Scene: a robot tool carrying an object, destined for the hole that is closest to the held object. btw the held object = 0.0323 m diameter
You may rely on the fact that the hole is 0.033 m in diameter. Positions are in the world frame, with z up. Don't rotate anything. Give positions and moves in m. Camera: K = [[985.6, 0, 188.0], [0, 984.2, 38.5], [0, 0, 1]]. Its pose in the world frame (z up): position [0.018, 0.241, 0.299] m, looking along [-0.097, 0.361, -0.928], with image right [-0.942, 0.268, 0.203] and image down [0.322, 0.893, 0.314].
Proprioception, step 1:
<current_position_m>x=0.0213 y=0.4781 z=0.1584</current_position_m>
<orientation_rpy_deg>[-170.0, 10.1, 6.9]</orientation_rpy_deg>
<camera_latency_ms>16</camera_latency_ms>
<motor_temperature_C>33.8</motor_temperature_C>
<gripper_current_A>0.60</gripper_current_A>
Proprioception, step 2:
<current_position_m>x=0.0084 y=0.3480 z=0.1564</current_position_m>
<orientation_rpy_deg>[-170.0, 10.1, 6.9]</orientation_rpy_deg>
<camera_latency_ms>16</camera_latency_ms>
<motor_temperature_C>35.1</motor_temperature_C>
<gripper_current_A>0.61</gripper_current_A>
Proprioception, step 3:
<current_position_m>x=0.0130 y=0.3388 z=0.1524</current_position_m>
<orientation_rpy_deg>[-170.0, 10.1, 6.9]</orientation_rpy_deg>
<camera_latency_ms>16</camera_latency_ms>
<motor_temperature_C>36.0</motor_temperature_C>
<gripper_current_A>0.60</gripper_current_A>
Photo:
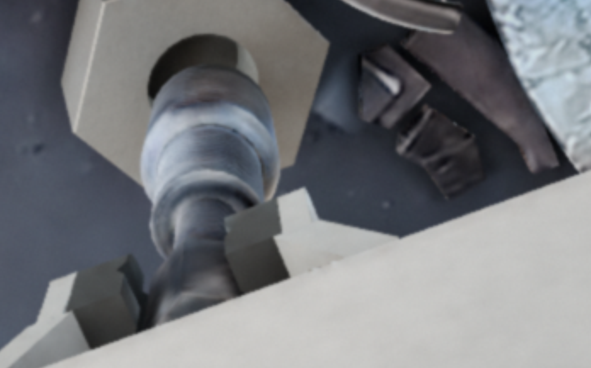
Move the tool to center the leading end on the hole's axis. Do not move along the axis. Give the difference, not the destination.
x=-0.0032 y=0.0011 z=0.0000

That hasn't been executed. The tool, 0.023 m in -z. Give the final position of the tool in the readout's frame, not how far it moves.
x=0.0130 y=0.3388 z=0.1294

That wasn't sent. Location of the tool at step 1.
x=0.0213 y=0.4781 z=0.1584

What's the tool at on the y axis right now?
0.3388
